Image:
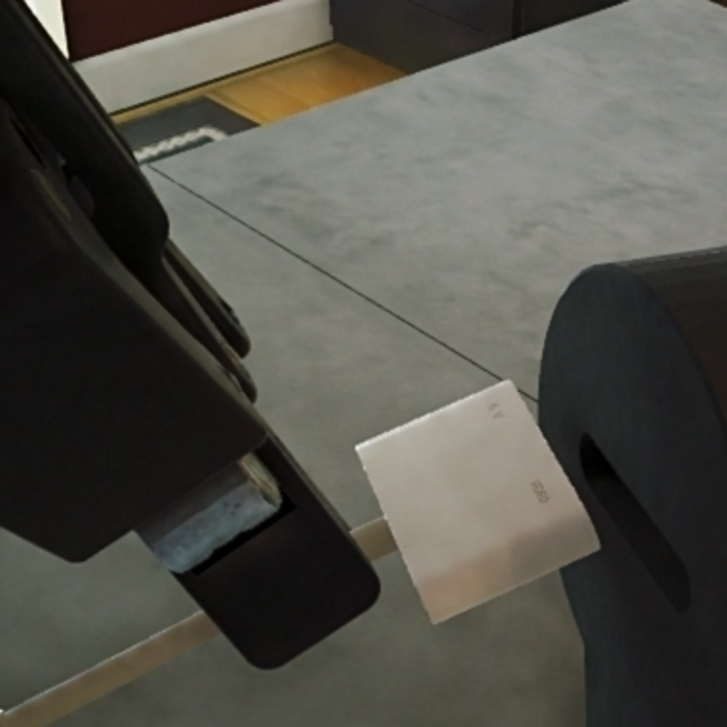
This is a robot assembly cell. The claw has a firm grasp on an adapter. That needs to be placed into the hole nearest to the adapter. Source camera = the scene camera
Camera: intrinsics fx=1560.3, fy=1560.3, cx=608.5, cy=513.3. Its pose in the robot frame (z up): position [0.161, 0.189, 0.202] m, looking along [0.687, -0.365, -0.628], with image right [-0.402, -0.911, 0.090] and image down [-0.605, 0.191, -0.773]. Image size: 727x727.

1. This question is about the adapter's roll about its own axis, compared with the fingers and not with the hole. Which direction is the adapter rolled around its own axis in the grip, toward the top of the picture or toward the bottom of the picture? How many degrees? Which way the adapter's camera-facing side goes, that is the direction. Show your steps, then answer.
Across its leading end, its midline runs from (546, 441) to (559, 479)
Square in the fingers, that would run from (545, 438) to (561, 481)
So it's rolled about 10° toward the bottom of the picture
Answer: Down, 10 deg
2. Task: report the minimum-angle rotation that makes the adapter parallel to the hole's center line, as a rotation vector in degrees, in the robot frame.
[19, 0, 2]
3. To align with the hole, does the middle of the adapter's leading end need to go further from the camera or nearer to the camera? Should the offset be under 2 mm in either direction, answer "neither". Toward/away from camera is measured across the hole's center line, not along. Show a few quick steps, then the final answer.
Leading end at (553, 460), hole at (631, 519)
Gap along the axis ≈ 6.4 mm
Pushed straight in, it lands at (592, 452)
Its miss has a component of 24.3 px further from the camera
Scale that way ≈ 2.51 px/mm
Offset = 24.3 / 2.51 = 9.7 mm
Answer: Nearer
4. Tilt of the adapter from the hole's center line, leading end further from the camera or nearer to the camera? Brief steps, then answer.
If it were straight, the adapter would be seen about 70° from end-on
It's seen about 85° from end-on
Its tail end leans 85 - 70 = 15° further from the camera, so its leading end points nearer to the camera
Answer: Nearer
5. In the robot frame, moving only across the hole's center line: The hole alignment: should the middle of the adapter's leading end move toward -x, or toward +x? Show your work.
Move toward the bottom of the picture ≈ 10.8 mm, along [-0.66, 0.00, -0.75]
Move further from the camera ≈ -9.7 mm, along [0.75, 0.00, -0.66]
x: 10.8 × -0.66 + -9.7 × 0.75 = -14.4 mm
Answer: -x
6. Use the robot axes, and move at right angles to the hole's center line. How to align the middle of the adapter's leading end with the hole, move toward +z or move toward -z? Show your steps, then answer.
Move toward the bottom of the picture ≈ 10.8 mm, along [-0.66, 0.00, -0.75]
Move further from the camera ≈ -9.7 mm, along [0.75, 0.00, -0.66]
z: 10.8 × -0.75 + -9.7 × -0.66 = -1.7 mm
Answer: -z
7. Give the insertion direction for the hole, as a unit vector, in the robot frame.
[0.00, -1.00, 0.00]
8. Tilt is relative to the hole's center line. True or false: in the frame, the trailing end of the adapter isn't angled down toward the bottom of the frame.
False
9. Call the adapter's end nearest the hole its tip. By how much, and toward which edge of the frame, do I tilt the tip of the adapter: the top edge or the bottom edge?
13° toward the bottom edge
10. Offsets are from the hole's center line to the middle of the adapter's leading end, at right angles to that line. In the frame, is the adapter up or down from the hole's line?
It's up from the line in the frame.
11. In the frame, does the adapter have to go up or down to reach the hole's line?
It has to go down in the frame.
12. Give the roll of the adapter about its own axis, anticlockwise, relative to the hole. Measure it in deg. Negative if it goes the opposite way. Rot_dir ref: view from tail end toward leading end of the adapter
-2
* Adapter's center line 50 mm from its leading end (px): (239, 599)
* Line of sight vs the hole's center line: 68 deg
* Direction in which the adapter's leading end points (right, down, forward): [0.91, -0.41, 0.11]
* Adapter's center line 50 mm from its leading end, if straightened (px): (216, 525)
